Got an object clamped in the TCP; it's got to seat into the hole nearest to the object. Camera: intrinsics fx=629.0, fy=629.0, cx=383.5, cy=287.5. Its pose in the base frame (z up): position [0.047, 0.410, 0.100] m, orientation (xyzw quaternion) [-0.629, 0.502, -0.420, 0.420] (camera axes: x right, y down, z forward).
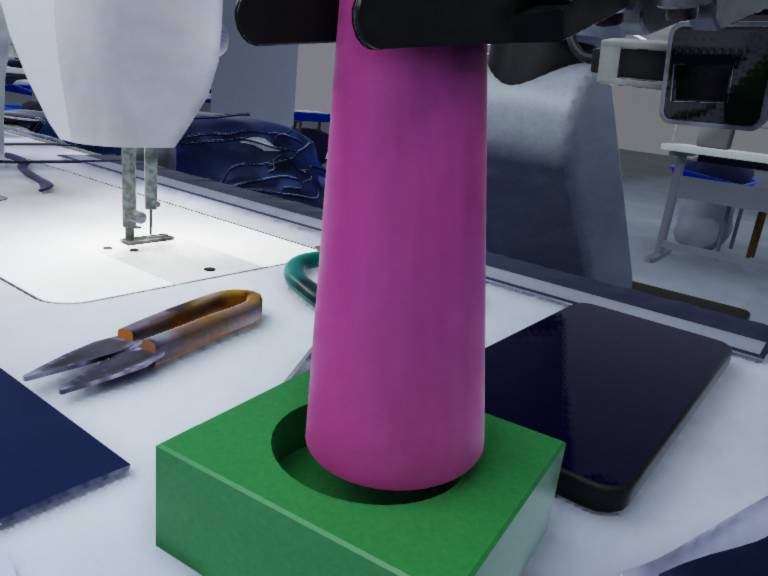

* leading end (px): [394, 431]
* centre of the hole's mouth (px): [370, 442]
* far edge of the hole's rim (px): [377, 397]
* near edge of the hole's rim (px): [361, 503]
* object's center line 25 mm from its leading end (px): [399, 330]
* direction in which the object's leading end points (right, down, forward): [-0.03, 0.93, 0.36]
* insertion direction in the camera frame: [-0.11, 0.95, 0.29]
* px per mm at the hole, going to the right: 4.5
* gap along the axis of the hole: 2.8 mm
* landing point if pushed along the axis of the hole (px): [393, 443]
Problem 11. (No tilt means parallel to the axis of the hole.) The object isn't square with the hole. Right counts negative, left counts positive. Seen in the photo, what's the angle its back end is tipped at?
4°
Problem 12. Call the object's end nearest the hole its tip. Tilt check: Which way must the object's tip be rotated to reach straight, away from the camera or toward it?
The tip must be rotated 4° toward the camera.
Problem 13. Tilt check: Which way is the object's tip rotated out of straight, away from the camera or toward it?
The tip is rotated 4° away from the camera.
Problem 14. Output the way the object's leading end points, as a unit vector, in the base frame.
[0.08, -0.07, -0.99]
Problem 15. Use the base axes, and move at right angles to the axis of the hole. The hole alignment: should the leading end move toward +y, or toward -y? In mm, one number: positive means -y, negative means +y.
-4.9
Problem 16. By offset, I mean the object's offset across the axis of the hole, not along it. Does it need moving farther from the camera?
No.
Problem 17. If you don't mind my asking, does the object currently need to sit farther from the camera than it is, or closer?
closer
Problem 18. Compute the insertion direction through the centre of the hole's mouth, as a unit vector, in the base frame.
[0.00, 0.00, -1.00]
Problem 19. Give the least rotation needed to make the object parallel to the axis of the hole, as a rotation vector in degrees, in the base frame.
[4, 5, 0]
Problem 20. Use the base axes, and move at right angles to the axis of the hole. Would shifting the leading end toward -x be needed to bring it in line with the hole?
yes
